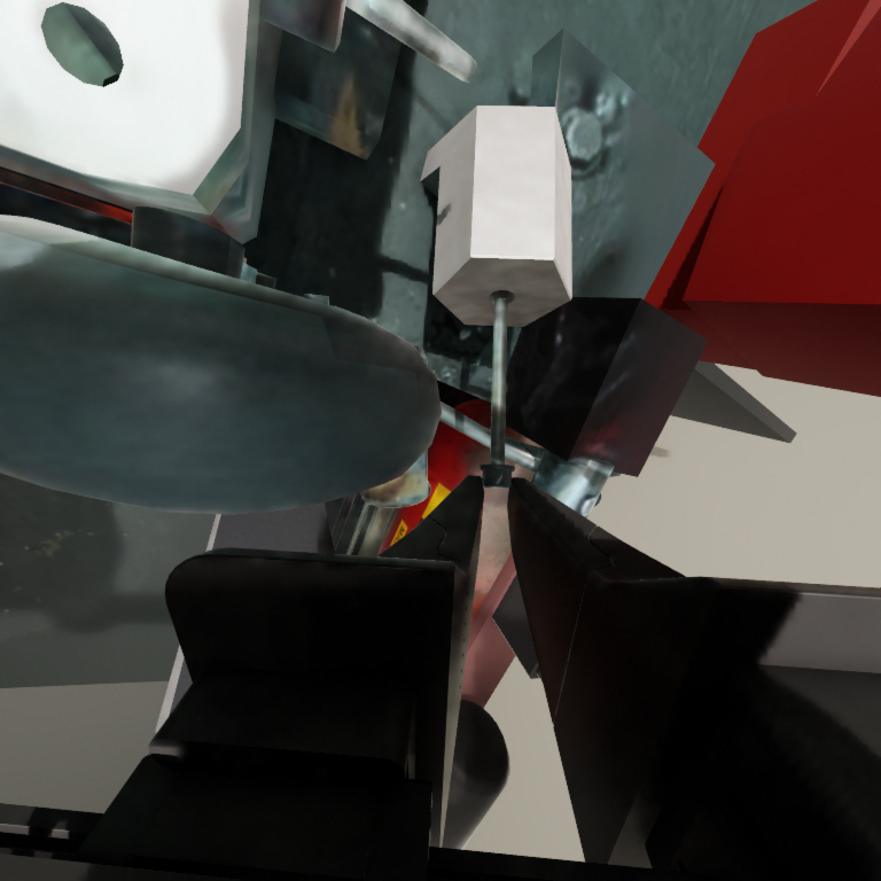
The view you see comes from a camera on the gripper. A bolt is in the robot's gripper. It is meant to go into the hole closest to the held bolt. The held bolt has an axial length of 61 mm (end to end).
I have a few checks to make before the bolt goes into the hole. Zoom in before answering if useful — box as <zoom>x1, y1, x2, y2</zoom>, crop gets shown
<zoom>440, 270, 560, 390</zoom>
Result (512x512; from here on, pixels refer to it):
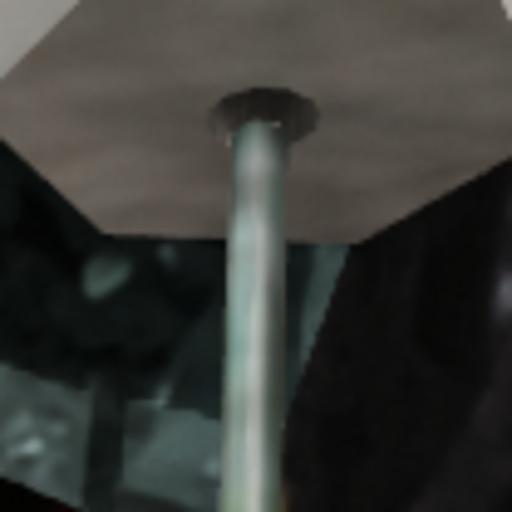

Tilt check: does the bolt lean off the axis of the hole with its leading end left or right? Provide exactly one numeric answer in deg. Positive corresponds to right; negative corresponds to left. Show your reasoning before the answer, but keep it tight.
Leading end at [259, 132]
30 mm back along its center line: [250, 504]
If it were straight, that would be at [248, 509]
The difference has a component of 2.1 px right
At about 13.97 px/mm, that's 2.1 / 13.97 = 0.2 mm
Its tail end leans asin(0.2 / 30) = 0° that way
Answer: 0

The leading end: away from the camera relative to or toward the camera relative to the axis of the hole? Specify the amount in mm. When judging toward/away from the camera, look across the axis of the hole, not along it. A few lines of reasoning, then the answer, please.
Leading end at [259, 132], hole at [262, 119]
Gap along the axis ≈ 1.2 mm
Pushed straight in, it lands at [259, 118]
Its miss has a component of 1.7 px toward the camera
Scale that way ≈ 7.21 px/mm
Offset = 1.7 / 7.21 = 0.2 mm
Answer: 0.2 mm toward

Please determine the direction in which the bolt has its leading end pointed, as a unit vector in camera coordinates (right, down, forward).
[0.05, -0.98, 0.19]

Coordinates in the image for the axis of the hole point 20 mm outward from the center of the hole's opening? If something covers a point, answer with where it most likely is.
[255, 366]

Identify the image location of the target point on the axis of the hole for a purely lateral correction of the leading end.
[262, 134]

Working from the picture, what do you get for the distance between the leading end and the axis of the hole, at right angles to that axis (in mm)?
0.3
